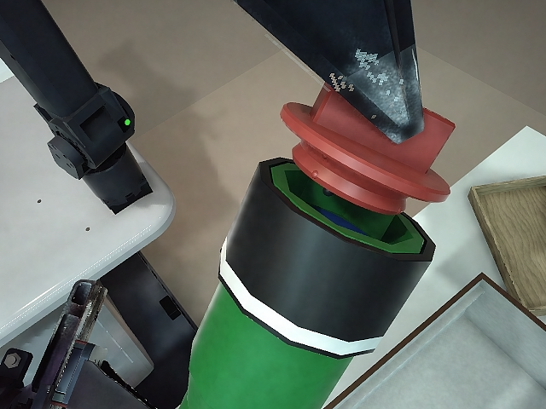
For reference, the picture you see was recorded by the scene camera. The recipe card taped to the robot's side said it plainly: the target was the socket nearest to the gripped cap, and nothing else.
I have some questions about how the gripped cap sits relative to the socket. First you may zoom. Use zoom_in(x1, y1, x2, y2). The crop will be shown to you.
zoom_in(210, 30, 470, 290)
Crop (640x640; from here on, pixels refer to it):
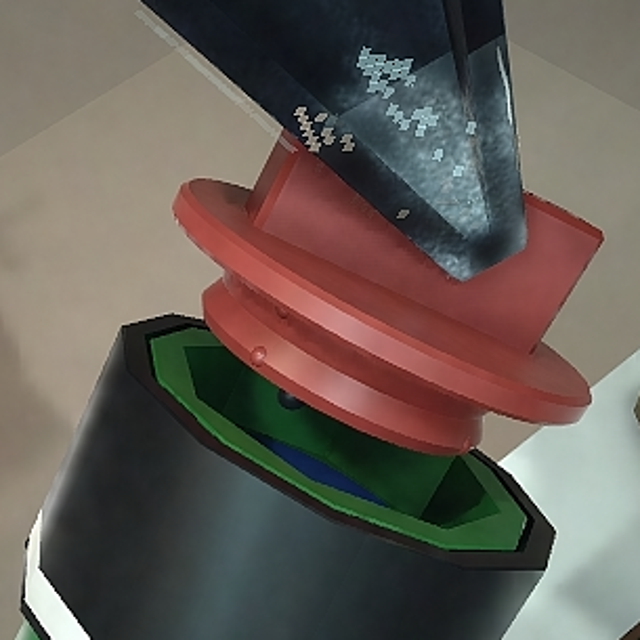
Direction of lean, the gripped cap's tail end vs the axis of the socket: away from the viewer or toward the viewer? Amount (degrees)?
1 degree away
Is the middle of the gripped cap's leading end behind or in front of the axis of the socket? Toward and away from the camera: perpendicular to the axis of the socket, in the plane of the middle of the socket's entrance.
behind
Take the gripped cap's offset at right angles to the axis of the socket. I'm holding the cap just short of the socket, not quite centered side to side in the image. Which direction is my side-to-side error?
Leftward.
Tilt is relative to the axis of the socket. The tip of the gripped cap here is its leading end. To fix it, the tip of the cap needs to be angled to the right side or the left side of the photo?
It needs to be angled to the right side.
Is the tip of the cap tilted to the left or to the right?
The tip is tilted to the left.
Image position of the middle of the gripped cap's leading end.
(335, 373)
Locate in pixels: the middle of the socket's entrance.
(339, 427)
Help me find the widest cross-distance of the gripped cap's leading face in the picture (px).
312
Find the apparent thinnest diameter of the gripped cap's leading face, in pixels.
74
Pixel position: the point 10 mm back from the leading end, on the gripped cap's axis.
(372, 307)
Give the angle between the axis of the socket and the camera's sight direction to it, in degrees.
73
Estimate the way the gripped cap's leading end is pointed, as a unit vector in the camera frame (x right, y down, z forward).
[-0.42, 0.84, 0.35]
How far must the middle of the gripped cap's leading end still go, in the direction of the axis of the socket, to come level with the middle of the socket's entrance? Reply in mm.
4.8 mm
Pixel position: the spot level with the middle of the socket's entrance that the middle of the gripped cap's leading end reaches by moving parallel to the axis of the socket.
(319, 404)
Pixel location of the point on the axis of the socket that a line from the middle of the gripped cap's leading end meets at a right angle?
(356, 395)
